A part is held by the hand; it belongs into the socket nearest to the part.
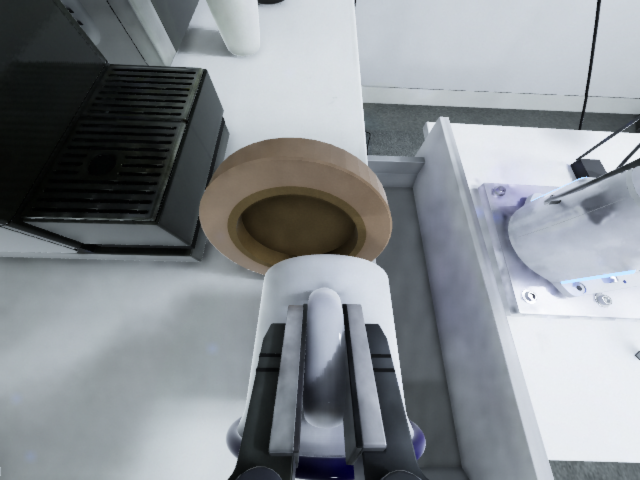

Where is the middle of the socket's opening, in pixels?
(298, 240)
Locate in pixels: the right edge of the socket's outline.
(356, 242)
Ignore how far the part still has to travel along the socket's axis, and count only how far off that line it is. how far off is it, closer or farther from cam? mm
farther, 11 mm
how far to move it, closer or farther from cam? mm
closer, 11 mm
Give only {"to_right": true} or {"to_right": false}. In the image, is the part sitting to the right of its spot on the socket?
{"to_right": true}
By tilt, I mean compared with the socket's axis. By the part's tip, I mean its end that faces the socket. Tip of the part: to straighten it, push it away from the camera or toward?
Away
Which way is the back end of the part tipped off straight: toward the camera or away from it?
The back end is tipped away from the camera.
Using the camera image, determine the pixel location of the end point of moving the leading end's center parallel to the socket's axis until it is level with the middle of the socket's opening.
(325, 250)
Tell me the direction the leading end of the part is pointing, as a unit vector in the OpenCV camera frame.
[0.02, -0.88, 0.47]
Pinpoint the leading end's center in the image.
(325, 275)
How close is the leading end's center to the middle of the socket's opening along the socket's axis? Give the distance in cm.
2.1 cm
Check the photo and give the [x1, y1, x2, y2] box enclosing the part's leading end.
[269, 252, 383, 290]
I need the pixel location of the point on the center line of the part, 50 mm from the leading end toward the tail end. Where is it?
(325, 359)
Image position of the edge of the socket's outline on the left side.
(237, 237)
